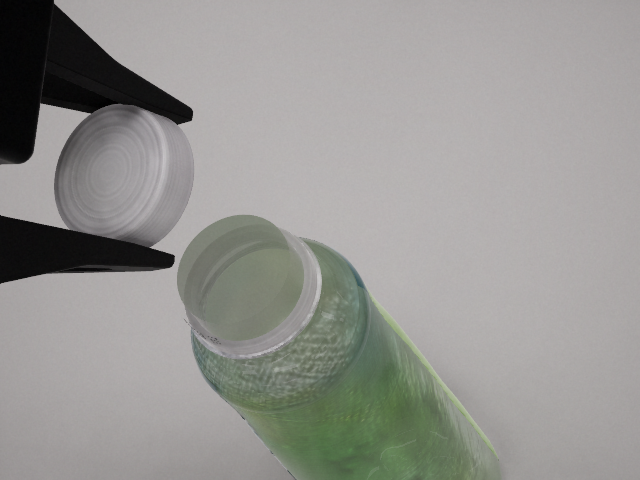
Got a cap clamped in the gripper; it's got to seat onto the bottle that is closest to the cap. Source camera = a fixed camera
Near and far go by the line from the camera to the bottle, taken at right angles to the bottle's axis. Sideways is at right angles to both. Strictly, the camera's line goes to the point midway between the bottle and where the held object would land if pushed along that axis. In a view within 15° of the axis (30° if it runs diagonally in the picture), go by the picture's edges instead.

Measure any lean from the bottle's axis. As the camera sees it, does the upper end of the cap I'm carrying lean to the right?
No
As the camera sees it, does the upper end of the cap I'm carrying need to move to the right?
Yes
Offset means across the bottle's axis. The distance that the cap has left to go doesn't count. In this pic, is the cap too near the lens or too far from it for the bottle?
Too far
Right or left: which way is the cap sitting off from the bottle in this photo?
left
